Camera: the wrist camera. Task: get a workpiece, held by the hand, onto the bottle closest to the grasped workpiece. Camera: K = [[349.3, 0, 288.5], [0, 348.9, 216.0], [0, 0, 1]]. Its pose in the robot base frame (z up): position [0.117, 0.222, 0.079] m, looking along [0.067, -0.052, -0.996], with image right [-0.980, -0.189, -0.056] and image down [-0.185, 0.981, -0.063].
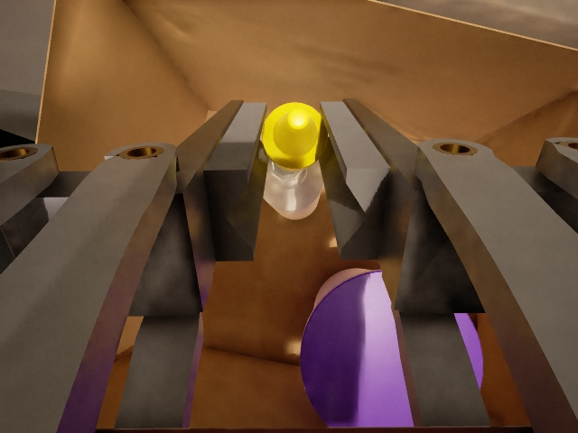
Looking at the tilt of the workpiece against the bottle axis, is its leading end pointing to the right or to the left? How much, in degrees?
4° left
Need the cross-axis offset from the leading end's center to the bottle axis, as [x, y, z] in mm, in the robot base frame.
[4.8, 0.6, 0.0]
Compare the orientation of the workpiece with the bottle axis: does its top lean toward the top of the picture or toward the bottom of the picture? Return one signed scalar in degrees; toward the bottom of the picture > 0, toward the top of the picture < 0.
7
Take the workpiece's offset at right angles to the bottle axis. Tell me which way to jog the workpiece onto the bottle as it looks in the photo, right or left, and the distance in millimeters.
Left, 4.8 millimeters
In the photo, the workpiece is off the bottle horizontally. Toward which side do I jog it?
The left side
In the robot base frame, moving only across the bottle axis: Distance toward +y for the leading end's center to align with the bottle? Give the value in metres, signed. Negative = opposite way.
0.0006
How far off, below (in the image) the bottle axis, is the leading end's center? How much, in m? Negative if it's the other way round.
0.0003
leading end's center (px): (293, 141)
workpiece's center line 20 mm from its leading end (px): (296, 129)
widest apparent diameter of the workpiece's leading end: 60 px
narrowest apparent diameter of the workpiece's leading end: 59 px
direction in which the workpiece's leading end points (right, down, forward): [-0.02, -0.05, 1.00]
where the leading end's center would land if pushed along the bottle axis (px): (297, 162)
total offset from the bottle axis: 0.0048 m
